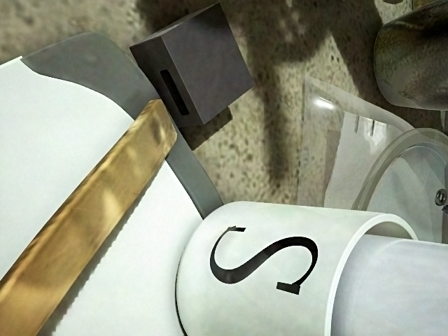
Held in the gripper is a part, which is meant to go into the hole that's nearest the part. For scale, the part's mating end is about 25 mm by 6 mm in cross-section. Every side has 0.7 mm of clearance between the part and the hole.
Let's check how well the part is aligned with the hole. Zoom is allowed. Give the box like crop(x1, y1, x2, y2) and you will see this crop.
crop(20, 30, 250, 260)
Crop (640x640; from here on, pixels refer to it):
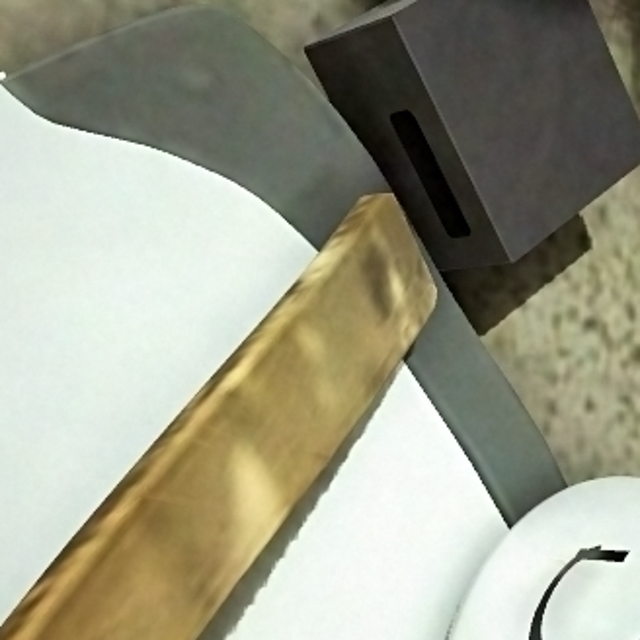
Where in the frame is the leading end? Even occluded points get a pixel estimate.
(405, 244)
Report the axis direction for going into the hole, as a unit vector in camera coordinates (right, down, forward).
[0.61, -0.55, 0.57]
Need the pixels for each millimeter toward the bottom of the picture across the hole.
5.4
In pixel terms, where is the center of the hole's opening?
(430, 175)
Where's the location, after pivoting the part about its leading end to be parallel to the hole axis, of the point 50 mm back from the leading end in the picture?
(197, 393)
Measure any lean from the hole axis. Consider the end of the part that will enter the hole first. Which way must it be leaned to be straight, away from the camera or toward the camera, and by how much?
Toward the camera, 24°
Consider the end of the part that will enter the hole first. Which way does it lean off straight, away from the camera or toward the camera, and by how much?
Away from the camera, 24°
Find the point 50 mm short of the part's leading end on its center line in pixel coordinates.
(295, 390)
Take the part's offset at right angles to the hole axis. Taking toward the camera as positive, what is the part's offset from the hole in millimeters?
-3.3 mm
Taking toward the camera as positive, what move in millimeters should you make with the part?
3.3 mm
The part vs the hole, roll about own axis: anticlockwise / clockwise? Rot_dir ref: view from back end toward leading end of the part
Clockwise
